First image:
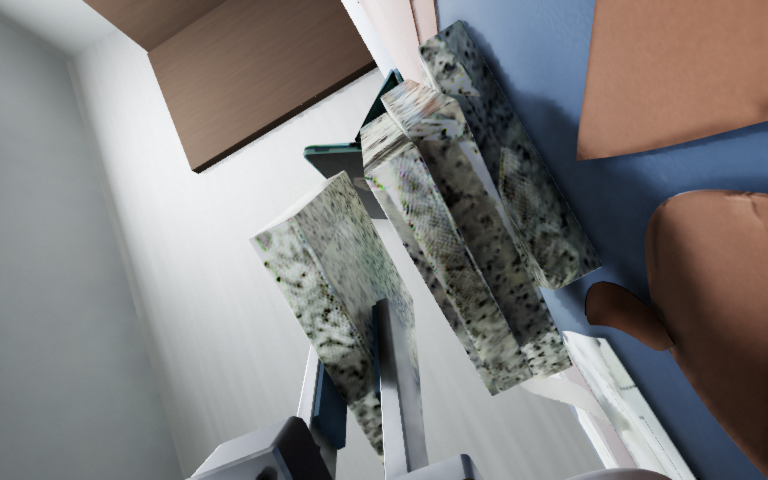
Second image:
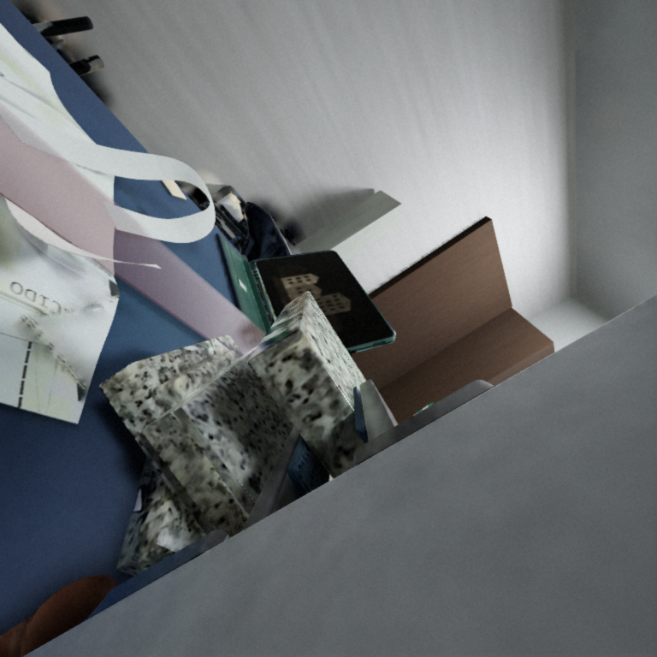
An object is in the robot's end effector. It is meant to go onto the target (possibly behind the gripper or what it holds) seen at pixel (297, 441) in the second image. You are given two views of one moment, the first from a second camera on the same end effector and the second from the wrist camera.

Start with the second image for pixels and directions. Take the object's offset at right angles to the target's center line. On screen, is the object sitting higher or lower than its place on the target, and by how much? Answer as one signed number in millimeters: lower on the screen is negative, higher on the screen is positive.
+8.2 mm
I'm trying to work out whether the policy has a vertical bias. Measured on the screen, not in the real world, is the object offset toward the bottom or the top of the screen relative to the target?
Top
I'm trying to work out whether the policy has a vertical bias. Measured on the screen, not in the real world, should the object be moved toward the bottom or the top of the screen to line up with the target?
Bottom
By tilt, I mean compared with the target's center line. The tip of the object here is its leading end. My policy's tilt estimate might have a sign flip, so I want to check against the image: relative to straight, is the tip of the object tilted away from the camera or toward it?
The tip is tilted toward the camera.
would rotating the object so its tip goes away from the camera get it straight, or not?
yes
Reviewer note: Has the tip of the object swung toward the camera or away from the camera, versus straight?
The tip has swung 3.6° toward the camera.
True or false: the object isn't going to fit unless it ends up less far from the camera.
False
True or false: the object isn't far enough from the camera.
True
